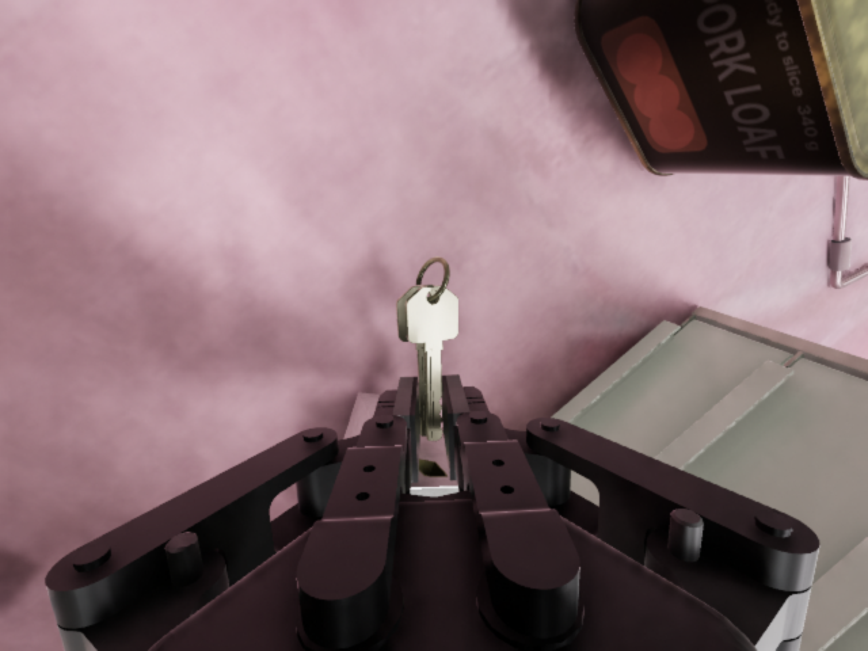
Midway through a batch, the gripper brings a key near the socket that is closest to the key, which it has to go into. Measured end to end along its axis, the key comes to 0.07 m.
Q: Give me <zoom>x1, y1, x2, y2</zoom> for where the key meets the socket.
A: <zoom>350, 330, 510, 490</zoom>
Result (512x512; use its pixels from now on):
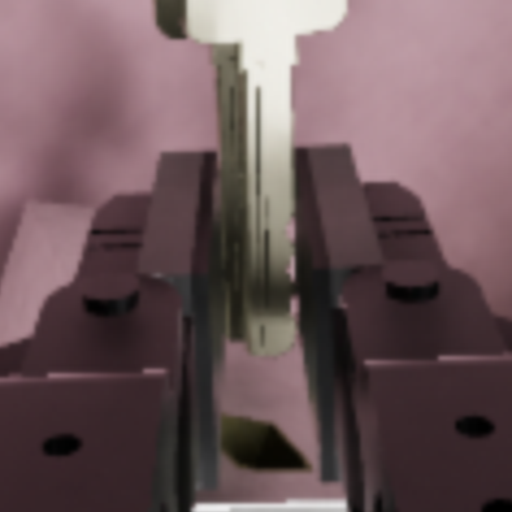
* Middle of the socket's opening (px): [252, 441]
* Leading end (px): [259, 348]
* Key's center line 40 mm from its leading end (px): [250, 32]
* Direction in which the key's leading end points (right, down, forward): [0.02, 0.97, 0.23]
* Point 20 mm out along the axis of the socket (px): [309, 287]
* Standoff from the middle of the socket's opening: 4.3 mm
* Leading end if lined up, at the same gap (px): [264, 409]
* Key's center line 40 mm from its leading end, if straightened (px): [369, 49]
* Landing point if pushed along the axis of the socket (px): [248, 378]
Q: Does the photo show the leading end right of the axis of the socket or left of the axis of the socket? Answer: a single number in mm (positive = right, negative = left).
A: -3.0
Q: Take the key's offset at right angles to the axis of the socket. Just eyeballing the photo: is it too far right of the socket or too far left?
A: It's too far left.
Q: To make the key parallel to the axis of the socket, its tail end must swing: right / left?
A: Right
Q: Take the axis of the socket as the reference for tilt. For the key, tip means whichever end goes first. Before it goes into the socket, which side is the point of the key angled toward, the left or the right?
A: It's angled toward the right.
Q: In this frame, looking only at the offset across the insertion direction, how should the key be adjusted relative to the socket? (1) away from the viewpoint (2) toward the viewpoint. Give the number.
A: 2
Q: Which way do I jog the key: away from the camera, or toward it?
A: toward
